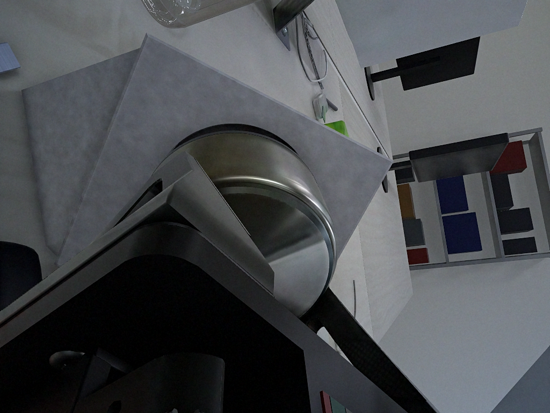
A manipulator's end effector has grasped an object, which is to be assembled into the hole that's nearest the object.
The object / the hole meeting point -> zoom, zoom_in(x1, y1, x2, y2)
zoom_in(110, 110, 390, 390)
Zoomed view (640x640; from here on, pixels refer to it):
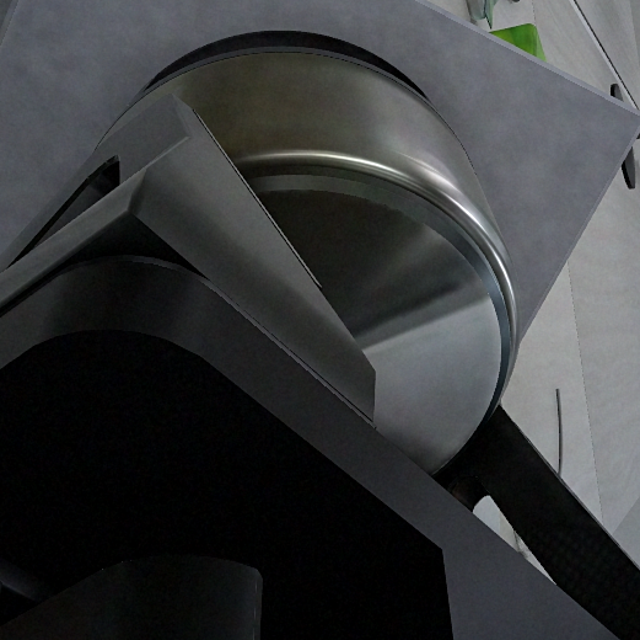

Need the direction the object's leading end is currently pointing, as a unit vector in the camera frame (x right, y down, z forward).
[-0.12, -0.51, 0.85]

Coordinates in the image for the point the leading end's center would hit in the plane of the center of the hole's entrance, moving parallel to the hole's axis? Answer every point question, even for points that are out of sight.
(283, 215)

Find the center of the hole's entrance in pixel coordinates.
(284, 221)

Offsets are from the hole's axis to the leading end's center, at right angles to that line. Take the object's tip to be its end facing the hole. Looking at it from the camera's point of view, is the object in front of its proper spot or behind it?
front

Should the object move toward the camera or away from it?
away

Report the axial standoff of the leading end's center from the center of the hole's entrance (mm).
13.5 mm

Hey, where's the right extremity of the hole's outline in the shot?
(469, 231)

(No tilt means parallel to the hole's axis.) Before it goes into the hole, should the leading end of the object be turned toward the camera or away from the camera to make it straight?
away

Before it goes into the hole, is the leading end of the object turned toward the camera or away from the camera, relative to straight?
toward

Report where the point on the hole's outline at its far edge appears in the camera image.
(275, 393)

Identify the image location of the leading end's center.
(282, 236)

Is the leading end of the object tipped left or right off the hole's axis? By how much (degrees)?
Left, 3°

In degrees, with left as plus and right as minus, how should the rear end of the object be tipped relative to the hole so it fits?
+3°
